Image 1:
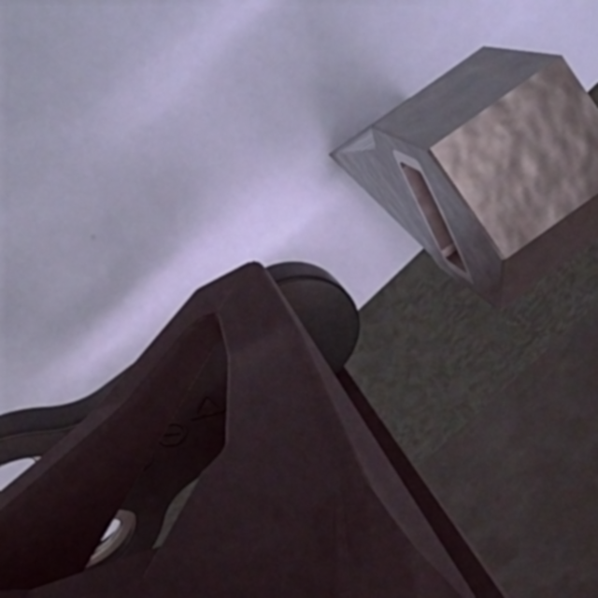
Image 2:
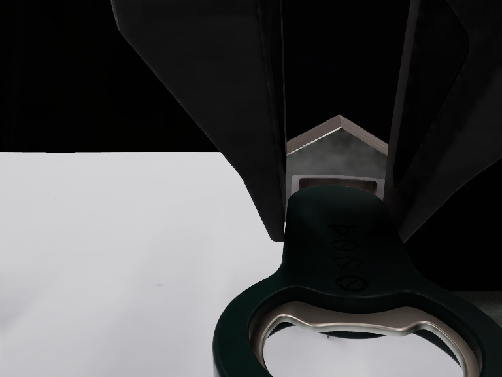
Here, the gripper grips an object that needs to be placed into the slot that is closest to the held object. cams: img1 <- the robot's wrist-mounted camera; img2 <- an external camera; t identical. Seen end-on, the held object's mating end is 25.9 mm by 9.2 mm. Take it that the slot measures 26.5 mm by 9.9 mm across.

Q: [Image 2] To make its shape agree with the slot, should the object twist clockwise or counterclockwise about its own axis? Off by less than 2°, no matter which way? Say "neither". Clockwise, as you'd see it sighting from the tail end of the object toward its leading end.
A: neither

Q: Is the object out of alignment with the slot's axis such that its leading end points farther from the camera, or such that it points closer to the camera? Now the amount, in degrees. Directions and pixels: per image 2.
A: closer, 2°

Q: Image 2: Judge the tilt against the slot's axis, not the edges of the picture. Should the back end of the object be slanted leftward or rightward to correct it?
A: It should be slanted leftward.

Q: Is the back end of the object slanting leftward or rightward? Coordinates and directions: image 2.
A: It slants rightward.

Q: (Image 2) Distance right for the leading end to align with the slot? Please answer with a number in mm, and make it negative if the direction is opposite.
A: 1.6

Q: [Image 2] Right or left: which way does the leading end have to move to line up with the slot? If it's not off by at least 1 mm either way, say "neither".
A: right

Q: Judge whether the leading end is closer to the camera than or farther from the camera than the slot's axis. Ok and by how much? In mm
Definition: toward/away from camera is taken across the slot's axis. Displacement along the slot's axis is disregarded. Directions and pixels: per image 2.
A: closer, 5.4 mm
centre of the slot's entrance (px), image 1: x=434, y=219
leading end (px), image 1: x=344, y=289
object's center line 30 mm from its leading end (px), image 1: x=219, y=380
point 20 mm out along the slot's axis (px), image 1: x=354, y=276
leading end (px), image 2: x=332, y=198
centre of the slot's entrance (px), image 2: x=337, y=191
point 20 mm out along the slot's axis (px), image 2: x=338, y=211
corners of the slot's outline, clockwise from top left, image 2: x=299, y=176, x=377, y=180, x=375, y=207, x=298, y=203
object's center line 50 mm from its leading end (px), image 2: x=345, y=284
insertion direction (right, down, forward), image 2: [0.15, -0.29, 0.95]
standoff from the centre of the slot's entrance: 23.6 mm
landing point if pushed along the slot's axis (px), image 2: x=331, y=177
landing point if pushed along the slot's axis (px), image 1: x=444, y=218

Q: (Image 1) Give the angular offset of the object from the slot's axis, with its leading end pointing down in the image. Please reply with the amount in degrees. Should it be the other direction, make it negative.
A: -1
